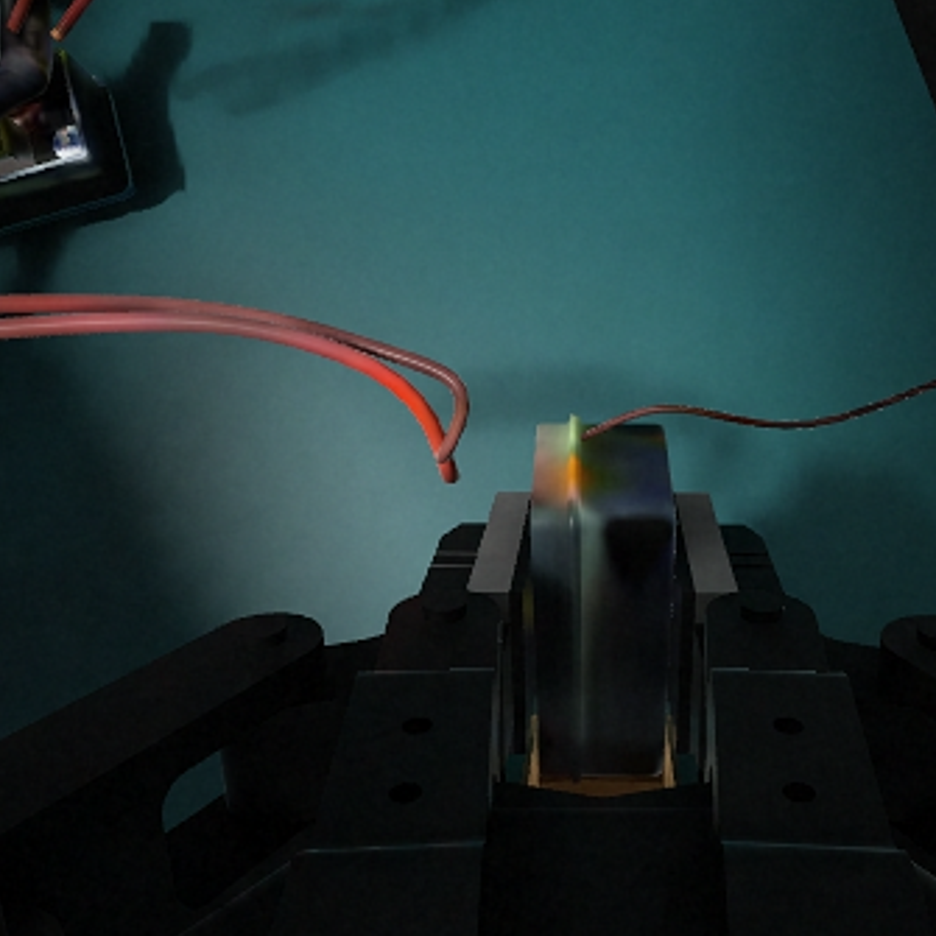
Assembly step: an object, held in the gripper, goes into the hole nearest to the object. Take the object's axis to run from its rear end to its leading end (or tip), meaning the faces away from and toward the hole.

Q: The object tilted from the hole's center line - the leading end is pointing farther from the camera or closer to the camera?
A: farther
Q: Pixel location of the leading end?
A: (599, 726)
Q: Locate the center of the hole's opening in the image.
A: (601, 757)
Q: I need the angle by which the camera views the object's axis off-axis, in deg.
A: 46
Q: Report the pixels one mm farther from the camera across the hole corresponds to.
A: 3.0
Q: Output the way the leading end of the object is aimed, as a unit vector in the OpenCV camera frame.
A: [-0.01, 0.83, 0.55]
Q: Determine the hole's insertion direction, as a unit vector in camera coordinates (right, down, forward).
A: [0.00, 0.97, 0.25]
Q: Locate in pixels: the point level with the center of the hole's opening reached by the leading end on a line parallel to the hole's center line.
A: (599, 758)
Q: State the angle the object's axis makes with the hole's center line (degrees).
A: 19
